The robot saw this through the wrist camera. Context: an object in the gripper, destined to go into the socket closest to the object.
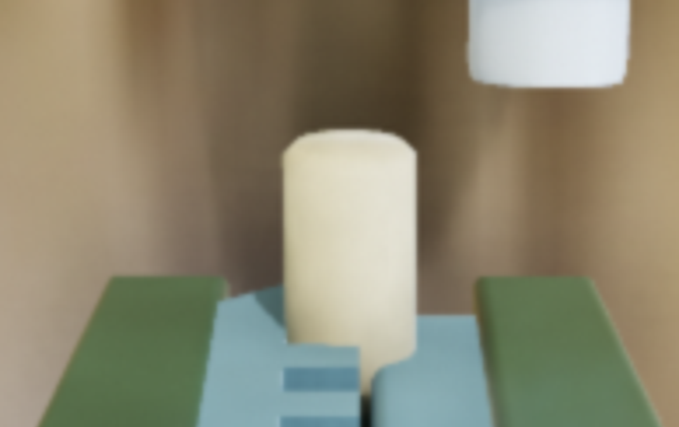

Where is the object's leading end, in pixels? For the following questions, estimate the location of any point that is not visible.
(349, 144)
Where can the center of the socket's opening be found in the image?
(547, 78)
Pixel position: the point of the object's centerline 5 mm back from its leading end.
(350, 322)
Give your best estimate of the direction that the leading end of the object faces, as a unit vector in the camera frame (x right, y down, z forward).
[0.00, -0.91, -0.41]
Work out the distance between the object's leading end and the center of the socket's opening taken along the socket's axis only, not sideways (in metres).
0.0016 m
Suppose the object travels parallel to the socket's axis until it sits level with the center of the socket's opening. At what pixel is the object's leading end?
(349, 84)
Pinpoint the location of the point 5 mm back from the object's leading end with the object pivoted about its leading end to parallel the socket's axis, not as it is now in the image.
(349, 327)
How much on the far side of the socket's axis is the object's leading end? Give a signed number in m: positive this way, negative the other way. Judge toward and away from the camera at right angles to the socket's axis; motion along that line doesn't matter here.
-0.0017
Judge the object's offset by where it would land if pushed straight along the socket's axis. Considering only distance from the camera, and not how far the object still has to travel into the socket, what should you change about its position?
Move it farther from the camera
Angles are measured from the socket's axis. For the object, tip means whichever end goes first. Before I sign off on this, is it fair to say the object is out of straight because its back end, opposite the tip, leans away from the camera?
Yes
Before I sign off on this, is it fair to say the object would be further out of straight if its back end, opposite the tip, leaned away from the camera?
Yes
